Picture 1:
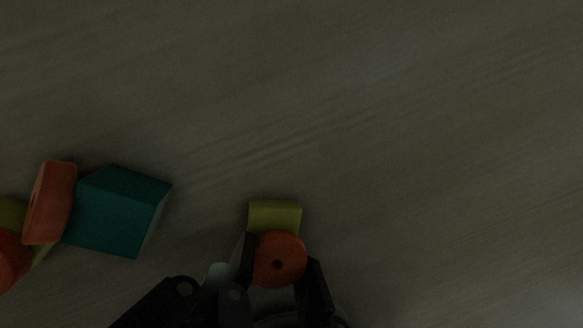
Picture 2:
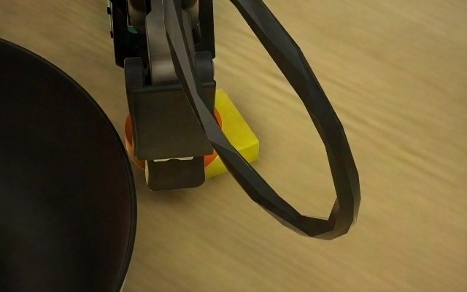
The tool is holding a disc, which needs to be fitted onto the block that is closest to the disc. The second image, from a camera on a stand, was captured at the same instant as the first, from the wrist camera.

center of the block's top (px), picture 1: (274, 230)
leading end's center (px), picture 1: (276, 252)
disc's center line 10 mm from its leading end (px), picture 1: (276, 265)
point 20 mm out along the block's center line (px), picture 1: (278, 253)
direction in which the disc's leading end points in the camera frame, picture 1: [-0.10, -0.33, 0.94]
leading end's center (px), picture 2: (174, 142)
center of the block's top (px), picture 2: (206, 126)
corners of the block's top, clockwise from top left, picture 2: (153, 111), (222, 86), (260, 141), (190, 168)
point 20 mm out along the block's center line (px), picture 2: (207, 91)
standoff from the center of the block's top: 1.4 mm
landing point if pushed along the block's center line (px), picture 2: (174, 144)
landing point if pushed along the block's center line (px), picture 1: (275, 251)

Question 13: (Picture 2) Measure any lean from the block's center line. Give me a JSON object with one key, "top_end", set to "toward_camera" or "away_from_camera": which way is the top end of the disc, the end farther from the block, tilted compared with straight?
{"top_end": "away_from_camera"}

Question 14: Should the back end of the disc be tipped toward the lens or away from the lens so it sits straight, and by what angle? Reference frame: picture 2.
Toward the lens, 3°

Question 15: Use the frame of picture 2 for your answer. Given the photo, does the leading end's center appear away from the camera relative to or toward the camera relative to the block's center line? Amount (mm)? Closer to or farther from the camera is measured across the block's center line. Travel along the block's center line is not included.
toward, 9.5 mm

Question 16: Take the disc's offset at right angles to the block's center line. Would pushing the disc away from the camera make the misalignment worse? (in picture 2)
No

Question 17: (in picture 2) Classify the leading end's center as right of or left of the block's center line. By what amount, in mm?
left, 12.4 mm

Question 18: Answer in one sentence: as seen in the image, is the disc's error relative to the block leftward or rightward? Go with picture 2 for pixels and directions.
Its error is leftward.
